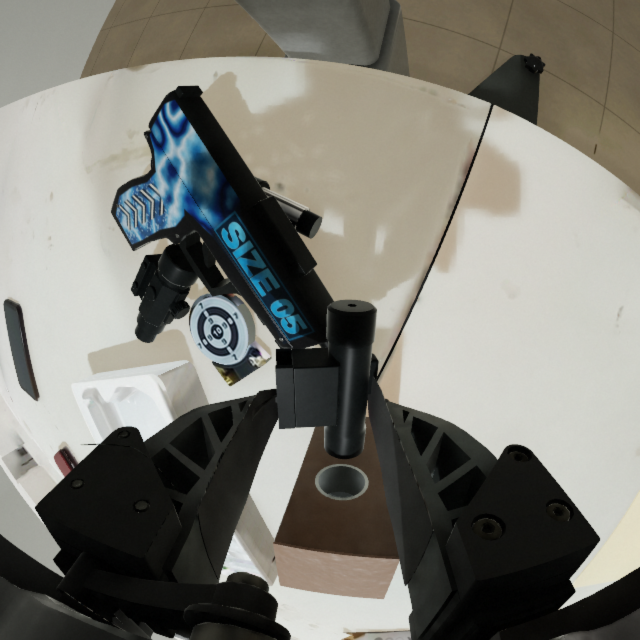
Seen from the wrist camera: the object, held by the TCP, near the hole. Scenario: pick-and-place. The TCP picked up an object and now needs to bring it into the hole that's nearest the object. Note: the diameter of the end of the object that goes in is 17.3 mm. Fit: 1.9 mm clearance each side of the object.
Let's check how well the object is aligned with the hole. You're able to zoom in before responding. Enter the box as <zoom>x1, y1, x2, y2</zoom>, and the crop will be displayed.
<zoom>240, 320, 480, 560</zoom>
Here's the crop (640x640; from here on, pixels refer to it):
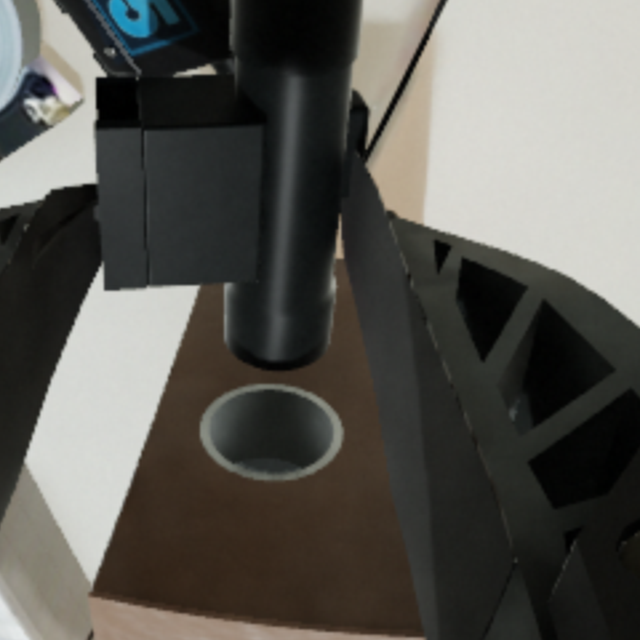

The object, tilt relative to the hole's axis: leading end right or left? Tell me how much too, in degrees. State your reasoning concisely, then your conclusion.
Leading end at [276, 339]
50 mm back along its center line: [294, 60]
If it were straight, that would be at [295, 51]
The difference has a component of 0.3 px left
At about 7.3 px/mm, that's 0.3 / 7.3 = 0.0 mm
Its back end leans asin(0.0 / 50) = 0° that way
So: 0 degrees

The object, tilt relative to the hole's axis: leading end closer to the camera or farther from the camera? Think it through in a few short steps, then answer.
If it were straight, the object would be seen about 52° from end-on
It's seen about 48° from end-on
Its back end leans 52 - 48 = 4° closer to the camera, so its leading end points farther from the camera
So: Farther

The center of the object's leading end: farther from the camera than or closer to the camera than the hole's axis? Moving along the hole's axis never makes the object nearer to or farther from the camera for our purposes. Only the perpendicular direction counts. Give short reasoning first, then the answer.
Leading end at [276, 339], hole at [271, 429]
Gap along the axis ≈ 17.1 mm
Pushed straight in, it lands at [271, 412]
Its miss has a component of 16.7 px farther from the camera
Scale that way ≈ 3.88 px/mm
Offset = 16.7 / 3.88 = 4.3 mm
So: Farther

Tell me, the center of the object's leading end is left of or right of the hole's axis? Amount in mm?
0.3 mm left

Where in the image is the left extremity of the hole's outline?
[209, 424]

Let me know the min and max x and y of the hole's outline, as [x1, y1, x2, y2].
[209, 389, 333, 473]

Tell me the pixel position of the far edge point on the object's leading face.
[279, 305]
